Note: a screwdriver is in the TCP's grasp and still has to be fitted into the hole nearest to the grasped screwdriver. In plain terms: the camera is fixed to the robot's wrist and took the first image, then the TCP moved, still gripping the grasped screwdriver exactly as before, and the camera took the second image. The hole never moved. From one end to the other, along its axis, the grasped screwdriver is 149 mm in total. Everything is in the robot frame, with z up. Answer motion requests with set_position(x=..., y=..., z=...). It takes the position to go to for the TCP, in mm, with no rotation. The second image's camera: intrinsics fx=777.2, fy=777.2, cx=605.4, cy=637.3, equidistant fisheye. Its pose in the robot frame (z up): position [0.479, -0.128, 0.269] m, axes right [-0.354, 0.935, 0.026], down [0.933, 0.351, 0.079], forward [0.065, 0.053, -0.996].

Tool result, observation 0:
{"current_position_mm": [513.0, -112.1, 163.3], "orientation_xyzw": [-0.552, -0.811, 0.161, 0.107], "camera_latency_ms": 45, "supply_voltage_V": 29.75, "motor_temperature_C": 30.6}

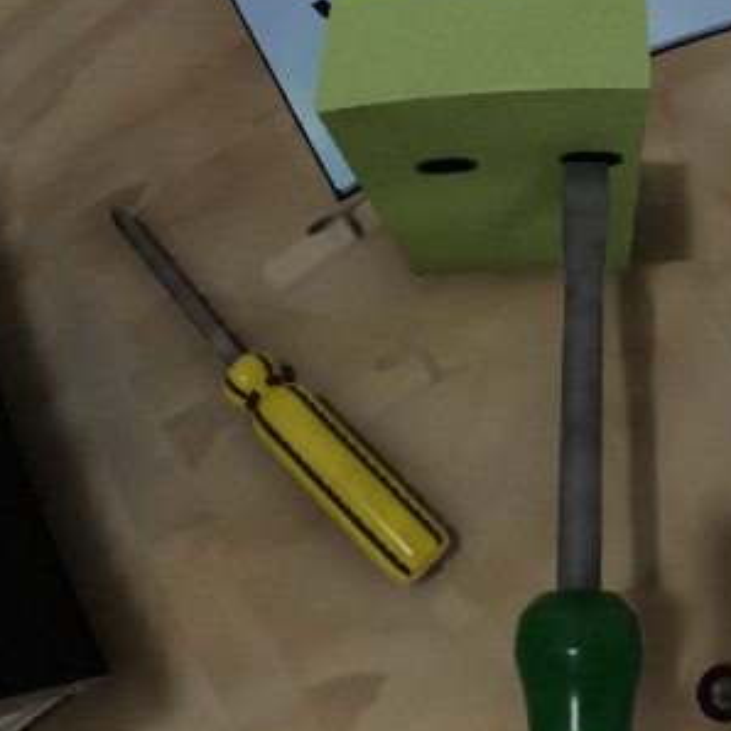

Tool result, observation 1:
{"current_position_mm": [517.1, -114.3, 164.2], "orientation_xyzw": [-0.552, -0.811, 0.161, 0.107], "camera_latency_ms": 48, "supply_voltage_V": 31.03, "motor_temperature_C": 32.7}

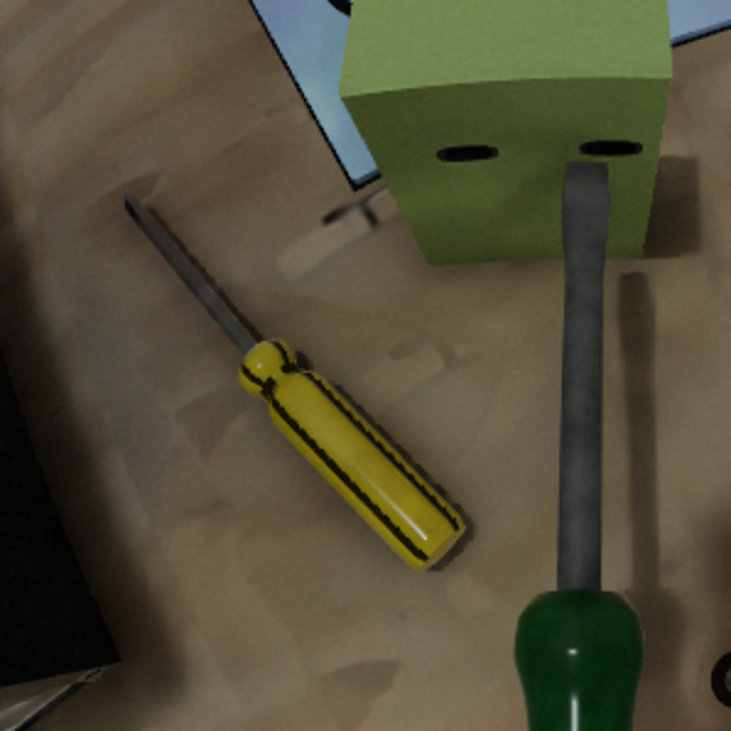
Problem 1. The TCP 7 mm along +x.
set_position(x=524.1, y=-114.3, z=164.2)
